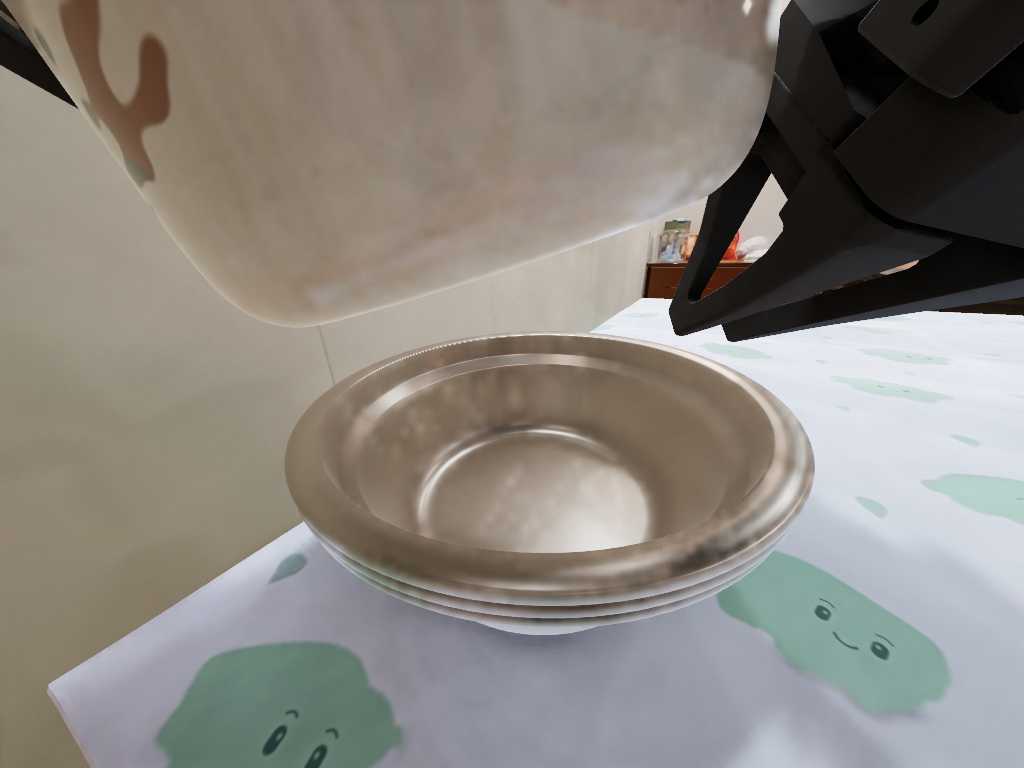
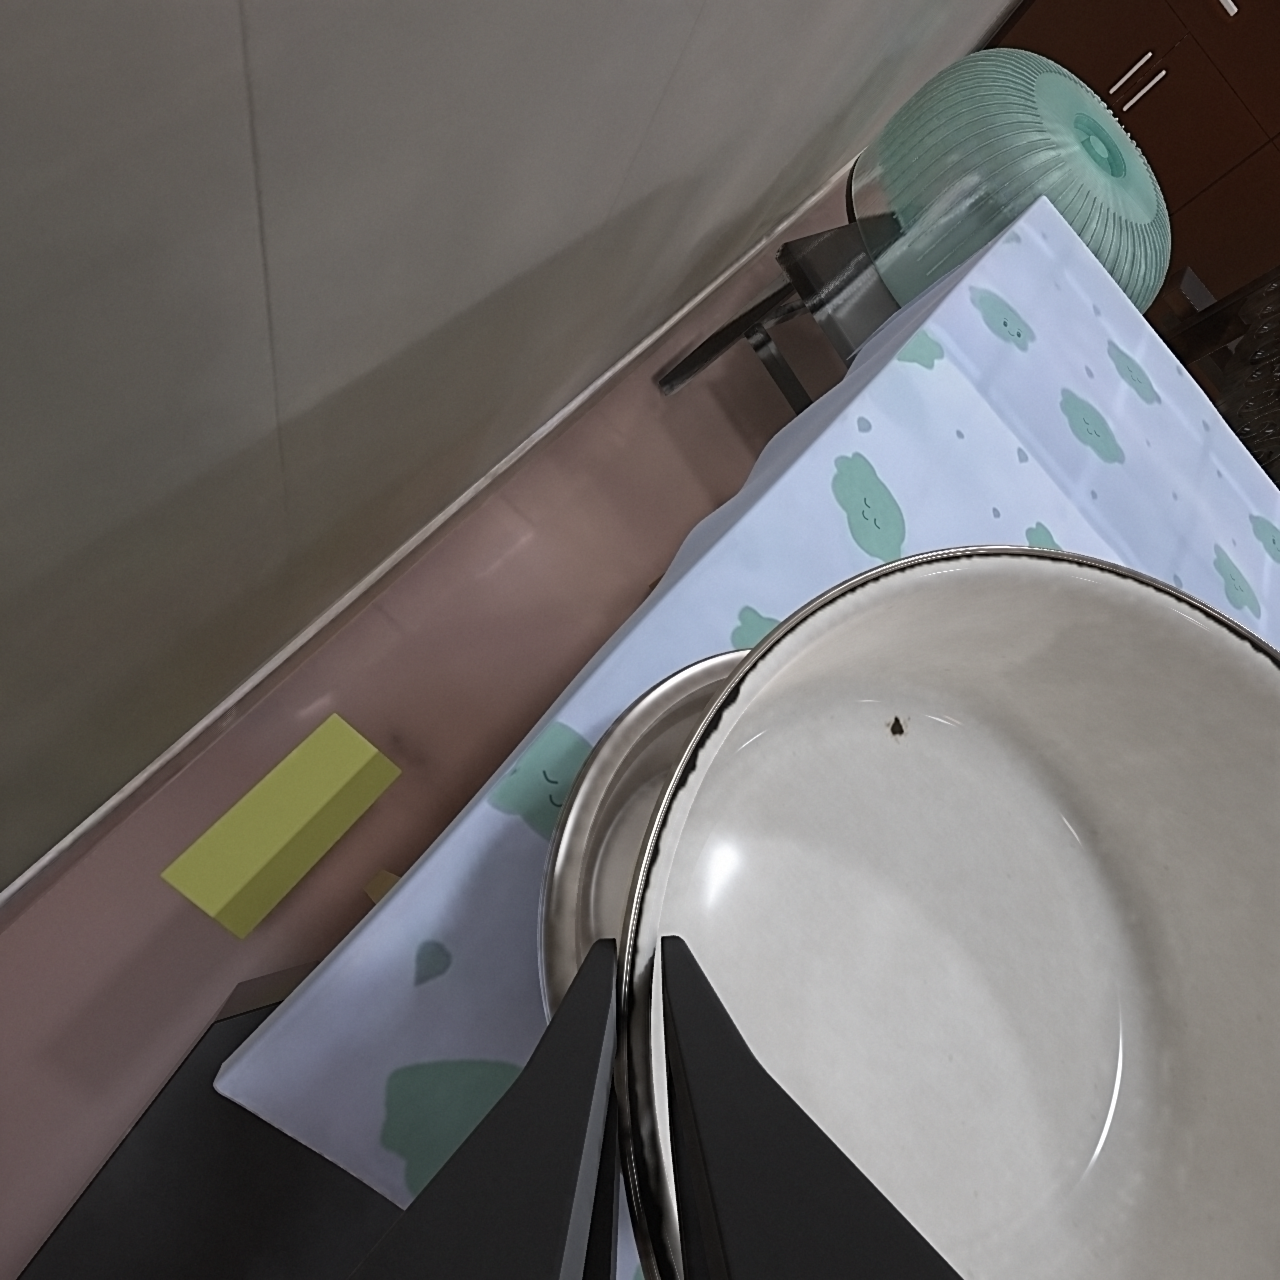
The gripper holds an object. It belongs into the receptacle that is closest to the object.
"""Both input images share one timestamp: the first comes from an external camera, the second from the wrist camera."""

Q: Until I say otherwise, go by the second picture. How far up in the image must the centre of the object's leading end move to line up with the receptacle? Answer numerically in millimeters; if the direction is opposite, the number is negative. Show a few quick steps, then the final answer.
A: Leading end at (893, 961), receptacle at (811, 911)
Gap along the axis ≈ 48.9 mm
Pushed straight in, it lands at (777, 937)
Its miss has a component of 31.1 px down in the image
Scale that way ≈ 3.34 px/mm
Offset = 31.1 / 3.34 = 9.3 mm
So: 9.3
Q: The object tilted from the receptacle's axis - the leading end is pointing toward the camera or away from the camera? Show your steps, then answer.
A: If it were straight, the object would be seen about 44° from end-on
It's seen about 30° from end-on
Its tail end leans 44 - 30 = 14° toward the camera, so its leading end points away from the camera
So: away
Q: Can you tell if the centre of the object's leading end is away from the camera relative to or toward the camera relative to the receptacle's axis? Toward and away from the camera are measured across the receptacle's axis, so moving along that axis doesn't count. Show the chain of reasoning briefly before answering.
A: The second picture: leading end at (893, 961), receptacle at (811, 911)
The first picture: leading end at (494, 263), receptacle at (532, 382)
Let g be the gap along the axis, d the offset away from the second picture's camera, and s the offset downward in the second picture
s ≈ 9.3 mm
In the second picture it looks 20.4 mm out along the axis: 0.62 g + 0.78 d - 0.02 s = 20.4
In the first picture it looks 41.1 mm out along the axis: 0.92 g + 0.01 d - 0.4 s = 41.1
Solving: g = 48.9 mm, d = -12.4 mm
So: toward
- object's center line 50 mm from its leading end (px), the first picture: (441, 83)
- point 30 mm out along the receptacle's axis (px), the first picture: (531, 312)
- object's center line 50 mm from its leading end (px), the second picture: (1040, 994)
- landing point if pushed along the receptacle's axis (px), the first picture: (502, 392)
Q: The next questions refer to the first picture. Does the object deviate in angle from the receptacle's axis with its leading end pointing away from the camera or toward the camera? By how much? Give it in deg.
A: 0 degrees
